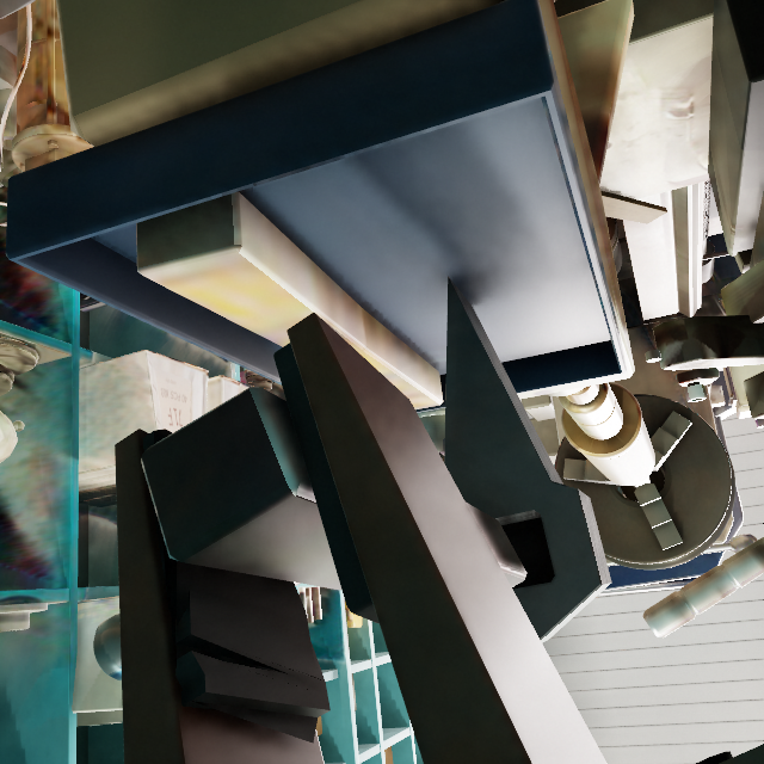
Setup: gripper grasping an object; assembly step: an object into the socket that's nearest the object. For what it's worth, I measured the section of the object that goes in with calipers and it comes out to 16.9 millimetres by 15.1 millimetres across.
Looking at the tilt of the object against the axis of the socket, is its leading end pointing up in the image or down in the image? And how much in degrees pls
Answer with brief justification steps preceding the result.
Leading end at [482, 565]
50 mm back along its center line: [389, 531]
If it were straight, that would be at [408, 565]
The difference has a component of 34.8 px up in the image
At about 6.26 px/mm, that's 34.8 / 6.26 = 5.6 mm
Its tail end leans asin(5.6 / 50) = 6° that way, so its leading end points down in the image
Answer: 6° down
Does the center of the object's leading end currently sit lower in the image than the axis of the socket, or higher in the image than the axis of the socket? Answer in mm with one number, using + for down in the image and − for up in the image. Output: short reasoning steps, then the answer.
Leading end at [482, 565], socket at [508, 552]
Gap along the axis ≈ 7.5 mm
Pushed straight in, it lands at [489, 565]
Its miss has a component of 13.5 px down in the image
Scale that way ≈ 4.48 px/mm
Offset = 13.5 / 4.48 = 3.0 mm
Answer: +3.0
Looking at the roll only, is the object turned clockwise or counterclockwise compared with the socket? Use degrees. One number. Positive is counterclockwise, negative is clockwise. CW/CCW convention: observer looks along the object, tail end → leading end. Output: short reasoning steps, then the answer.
Across its leading end, its midline runs from [450, 584] to [514, 546]
Matched to the socket, that would run from [446, 573] to [518, 558]
So it's rolled about 18° counterclockwise
Answer: +18
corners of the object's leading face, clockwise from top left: [435, 554], [497, 517], [531, 578], [465, 615]
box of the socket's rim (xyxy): [464, 508, 556, 595]
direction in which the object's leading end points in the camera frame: [0.42, 0.32, 0.85]
